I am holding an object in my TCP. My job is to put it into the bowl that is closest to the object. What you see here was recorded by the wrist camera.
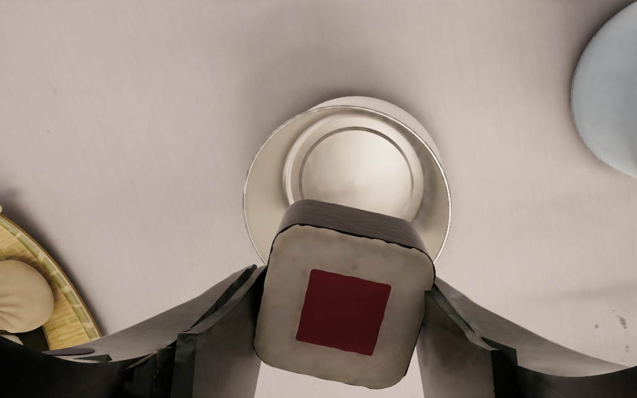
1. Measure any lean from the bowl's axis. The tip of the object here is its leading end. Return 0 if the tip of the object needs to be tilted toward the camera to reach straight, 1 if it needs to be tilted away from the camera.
0

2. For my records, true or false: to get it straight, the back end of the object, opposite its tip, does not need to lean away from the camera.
False

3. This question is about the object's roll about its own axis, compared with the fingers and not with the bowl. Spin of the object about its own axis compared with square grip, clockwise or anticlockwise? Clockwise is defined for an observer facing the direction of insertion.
clockwise

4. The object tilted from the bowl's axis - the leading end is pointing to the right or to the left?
left

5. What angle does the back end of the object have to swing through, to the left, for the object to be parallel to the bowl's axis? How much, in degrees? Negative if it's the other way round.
7

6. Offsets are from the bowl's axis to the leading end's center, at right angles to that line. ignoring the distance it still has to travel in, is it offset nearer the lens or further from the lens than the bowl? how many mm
nearer the lens, 20.8 mm

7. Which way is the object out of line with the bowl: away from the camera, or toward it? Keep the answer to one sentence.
It is out of line toward the camera.

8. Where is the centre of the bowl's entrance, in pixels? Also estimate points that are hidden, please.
(342,211)

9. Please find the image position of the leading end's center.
(341,271)

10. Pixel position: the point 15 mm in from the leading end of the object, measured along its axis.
(341,294)

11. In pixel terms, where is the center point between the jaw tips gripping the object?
(341,248)

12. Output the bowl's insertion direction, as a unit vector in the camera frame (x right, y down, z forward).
[0.18, -0.27, 0.94]

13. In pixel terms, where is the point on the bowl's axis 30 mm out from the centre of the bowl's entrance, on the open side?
(334,230)

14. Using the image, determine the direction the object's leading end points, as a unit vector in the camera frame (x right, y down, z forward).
[0.05, -0.26, 0.96]

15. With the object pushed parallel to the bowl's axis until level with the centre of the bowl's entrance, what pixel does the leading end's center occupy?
(370,182)

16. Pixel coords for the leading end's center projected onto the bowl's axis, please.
(295,316)

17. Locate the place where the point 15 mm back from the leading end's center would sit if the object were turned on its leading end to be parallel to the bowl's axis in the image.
(334,294)

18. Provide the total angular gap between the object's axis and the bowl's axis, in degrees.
8
